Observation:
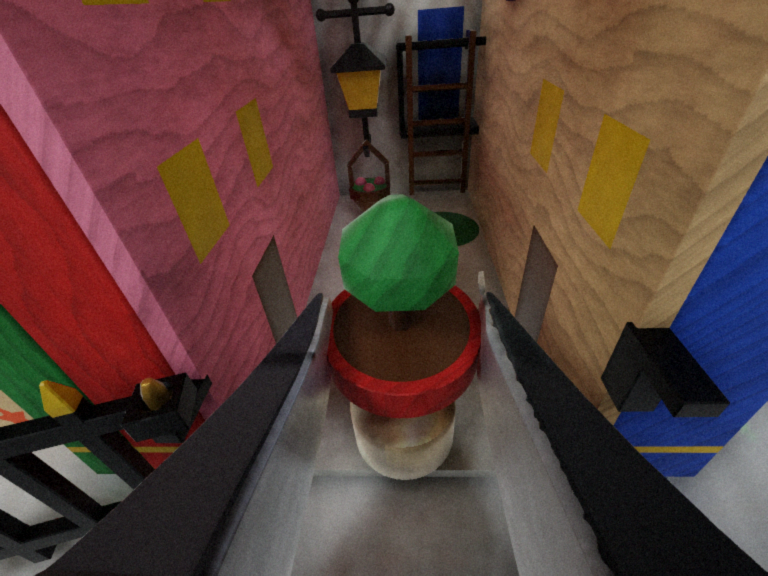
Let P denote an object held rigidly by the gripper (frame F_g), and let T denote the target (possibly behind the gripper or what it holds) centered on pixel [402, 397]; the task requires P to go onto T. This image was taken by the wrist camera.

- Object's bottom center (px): (401, 348)
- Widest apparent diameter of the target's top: 104 px
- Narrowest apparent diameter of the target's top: 89 px
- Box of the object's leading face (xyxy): [327, 295, 478, 418]
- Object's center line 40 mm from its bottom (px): (396, 213)
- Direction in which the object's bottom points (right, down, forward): [0.06, 0.72, 0.69]
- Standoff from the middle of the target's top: 18.5 mm
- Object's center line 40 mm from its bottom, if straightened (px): (394, 202)
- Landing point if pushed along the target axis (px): (404, 392)

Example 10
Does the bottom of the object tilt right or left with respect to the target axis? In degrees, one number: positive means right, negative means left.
0

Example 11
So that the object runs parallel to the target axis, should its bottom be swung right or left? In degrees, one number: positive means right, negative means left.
0

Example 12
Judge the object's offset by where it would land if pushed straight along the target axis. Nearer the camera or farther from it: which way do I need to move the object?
Nearer the camera.

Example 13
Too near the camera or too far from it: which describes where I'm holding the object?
Too far from it.

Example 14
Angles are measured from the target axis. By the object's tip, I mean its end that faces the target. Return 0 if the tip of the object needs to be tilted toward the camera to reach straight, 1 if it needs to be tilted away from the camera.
0

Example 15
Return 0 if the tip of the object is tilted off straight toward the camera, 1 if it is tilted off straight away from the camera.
1
